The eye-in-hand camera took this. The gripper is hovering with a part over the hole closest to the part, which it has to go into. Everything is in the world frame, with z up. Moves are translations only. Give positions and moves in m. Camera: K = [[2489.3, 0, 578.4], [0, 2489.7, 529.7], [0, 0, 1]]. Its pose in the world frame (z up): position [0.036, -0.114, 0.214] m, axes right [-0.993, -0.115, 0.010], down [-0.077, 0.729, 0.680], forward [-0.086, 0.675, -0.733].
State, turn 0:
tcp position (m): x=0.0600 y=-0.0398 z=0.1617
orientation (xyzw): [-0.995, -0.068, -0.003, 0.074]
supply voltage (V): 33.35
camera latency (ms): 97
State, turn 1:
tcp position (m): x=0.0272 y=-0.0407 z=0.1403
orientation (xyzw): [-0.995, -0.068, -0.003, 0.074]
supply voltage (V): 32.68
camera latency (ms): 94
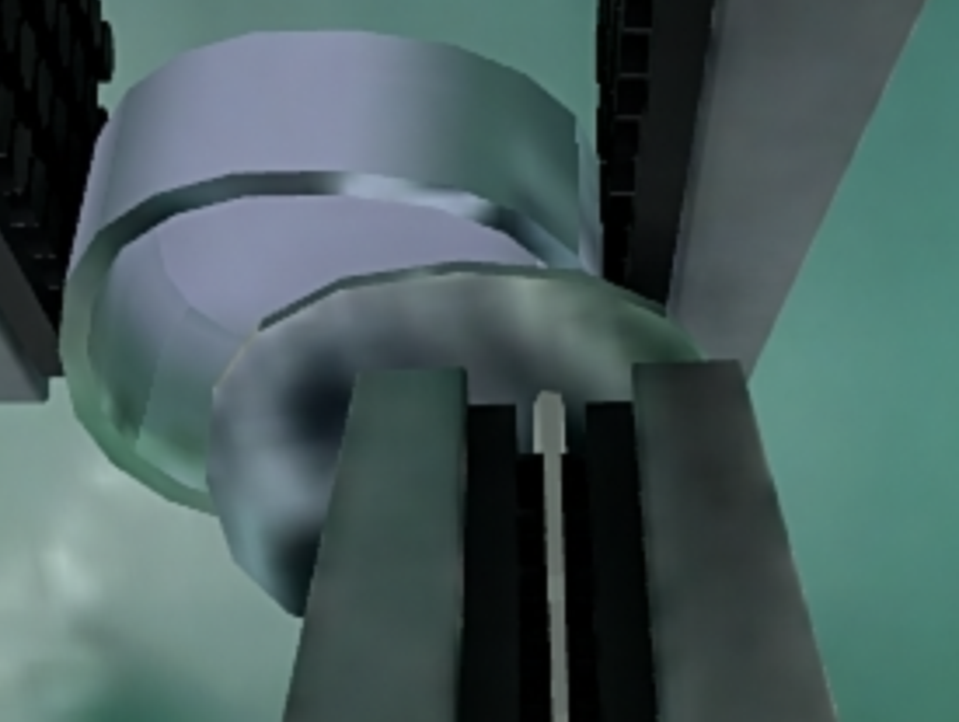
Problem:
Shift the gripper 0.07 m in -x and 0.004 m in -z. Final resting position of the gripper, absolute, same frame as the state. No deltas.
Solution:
x=-0.0428 y=-0.0407 z=0.1363

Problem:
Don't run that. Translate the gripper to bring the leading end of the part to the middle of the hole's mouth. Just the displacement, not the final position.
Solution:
x=0.0064 y=0.0024 z=-0.0091

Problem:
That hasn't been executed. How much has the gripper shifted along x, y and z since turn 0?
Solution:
x=-0.0328 y=-0.0009 z=-0.0214

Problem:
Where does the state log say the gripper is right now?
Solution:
x=0.0272 y=-0.0407 z=0.1403

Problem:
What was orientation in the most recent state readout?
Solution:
[-0.995, -0.068, -0.003, 0.074]
